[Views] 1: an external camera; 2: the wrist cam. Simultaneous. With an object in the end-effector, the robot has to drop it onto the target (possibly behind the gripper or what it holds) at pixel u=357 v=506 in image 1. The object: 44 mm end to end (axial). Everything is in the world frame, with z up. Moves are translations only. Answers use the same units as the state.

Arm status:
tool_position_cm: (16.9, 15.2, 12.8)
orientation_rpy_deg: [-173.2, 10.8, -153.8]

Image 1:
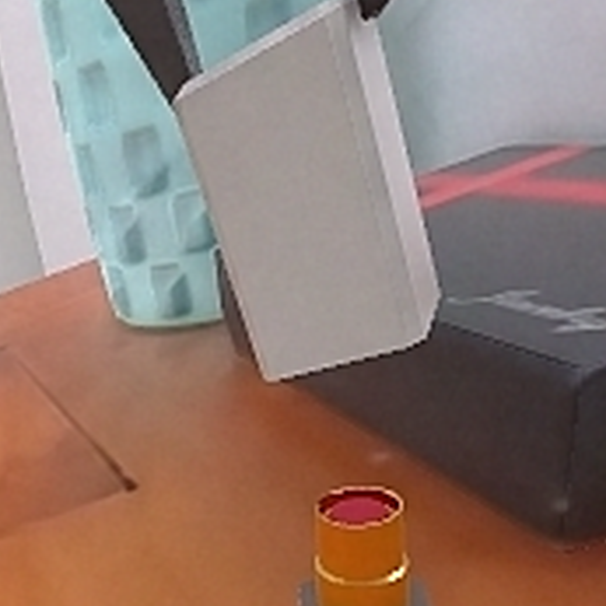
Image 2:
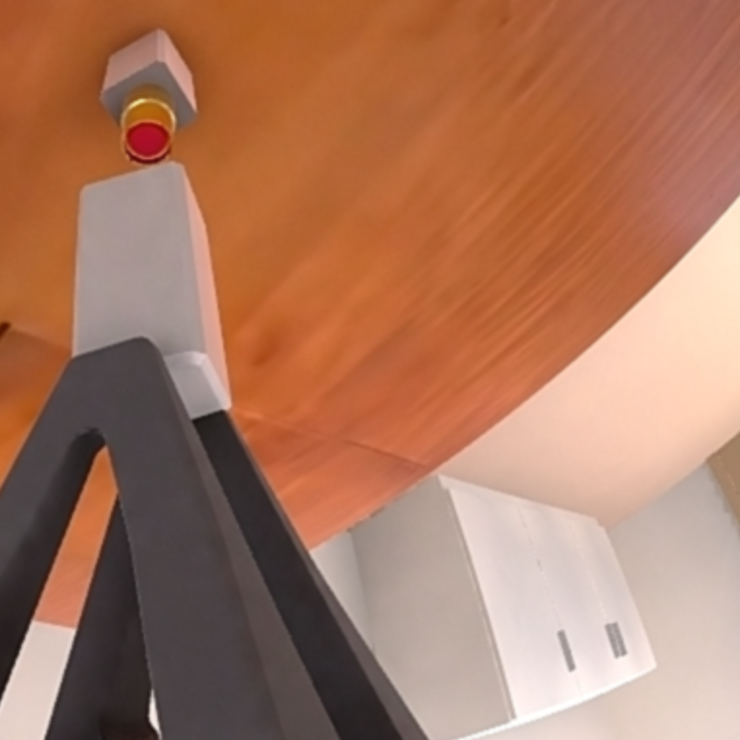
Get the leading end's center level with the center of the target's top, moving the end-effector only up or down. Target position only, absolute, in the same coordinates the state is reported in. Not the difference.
(16.9, 15.2, 9.7)

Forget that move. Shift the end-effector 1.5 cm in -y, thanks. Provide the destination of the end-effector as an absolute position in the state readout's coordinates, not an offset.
(16.9, 13.7, 12.8)
